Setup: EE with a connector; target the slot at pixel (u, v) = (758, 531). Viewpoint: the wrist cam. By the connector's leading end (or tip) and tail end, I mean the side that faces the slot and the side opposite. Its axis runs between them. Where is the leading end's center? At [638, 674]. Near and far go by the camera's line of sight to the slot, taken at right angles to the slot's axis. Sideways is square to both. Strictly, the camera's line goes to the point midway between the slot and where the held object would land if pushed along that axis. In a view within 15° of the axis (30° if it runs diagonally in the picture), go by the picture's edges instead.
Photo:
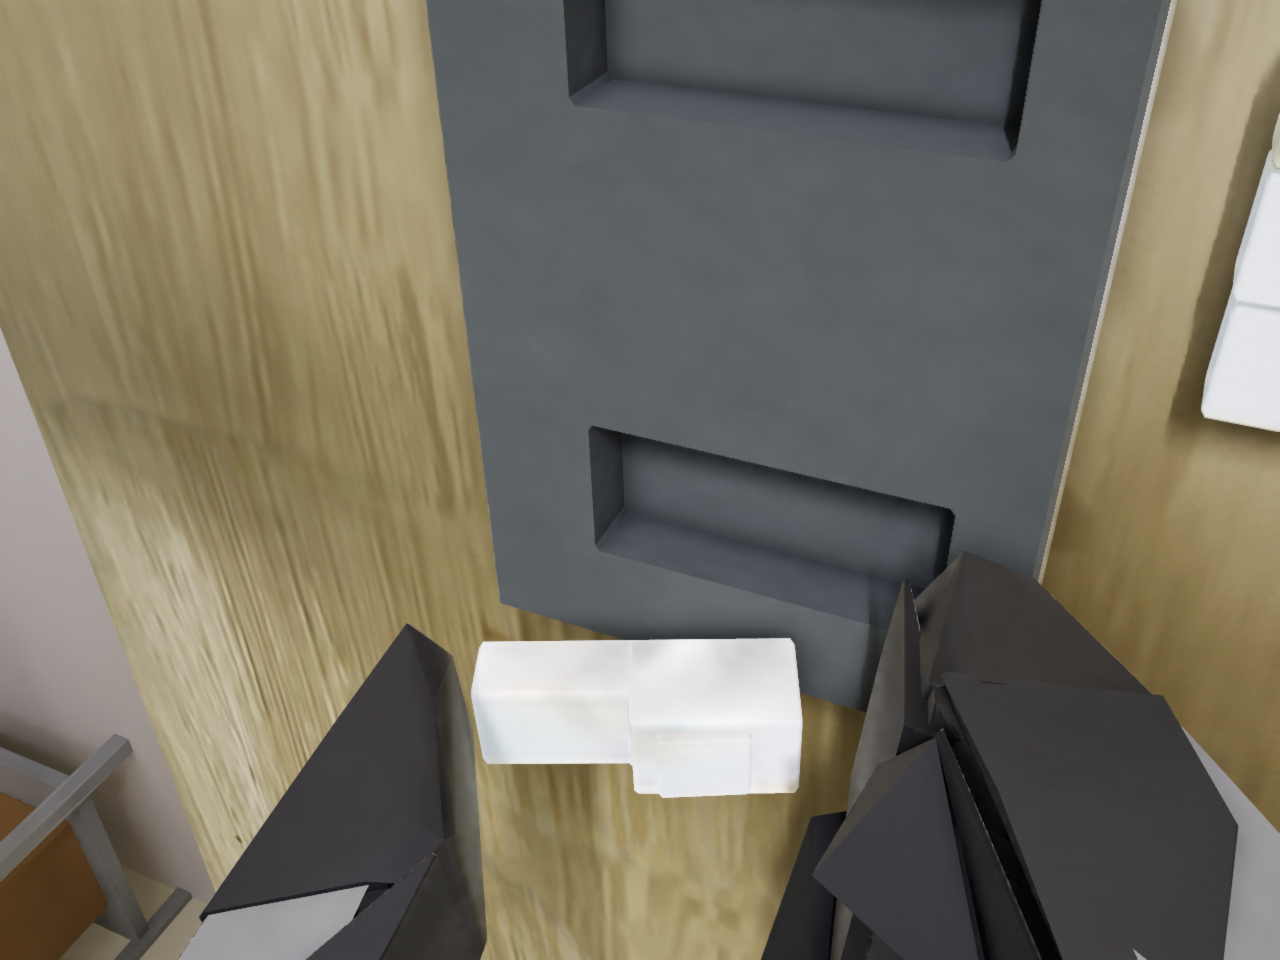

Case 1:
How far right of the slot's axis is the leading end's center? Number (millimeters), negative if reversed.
-2.4

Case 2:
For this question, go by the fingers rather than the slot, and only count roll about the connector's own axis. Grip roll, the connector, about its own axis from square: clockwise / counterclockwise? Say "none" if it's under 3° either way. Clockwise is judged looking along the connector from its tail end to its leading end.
none

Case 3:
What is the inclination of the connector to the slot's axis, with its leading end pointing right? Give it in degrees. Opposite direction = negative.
-22

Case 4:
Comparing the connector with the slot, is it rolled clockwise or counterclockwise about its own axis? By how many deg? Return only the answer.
Counterclockwise, 1°

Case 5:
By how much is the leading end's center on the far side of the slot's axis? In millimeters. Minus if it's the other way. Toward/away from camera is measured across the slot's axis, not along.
+13.8

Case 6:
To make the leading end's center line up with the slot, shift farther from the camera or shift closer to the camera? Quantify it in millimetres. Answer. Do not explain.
Closer, 13.8 mm

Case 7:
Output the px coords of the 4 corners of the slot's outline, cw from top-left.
[588, 424], [956, 510], [933, 642], [595, 549]

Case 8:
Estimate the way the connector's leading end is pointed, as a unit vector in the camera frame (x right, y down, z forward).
[0.03, -0.62, 0.79]

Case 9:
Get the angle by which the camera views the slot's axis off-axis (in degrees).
42°

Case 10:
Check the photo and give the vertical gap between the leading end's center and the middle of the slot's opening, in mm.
7.8 mm

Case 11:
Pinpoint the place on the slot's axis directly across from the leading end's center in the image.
[724, 590]

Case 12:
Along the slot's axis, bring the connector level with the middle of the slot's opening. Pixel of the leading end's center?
[674, 616]

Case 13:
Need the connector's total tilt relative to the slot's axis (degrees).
23°
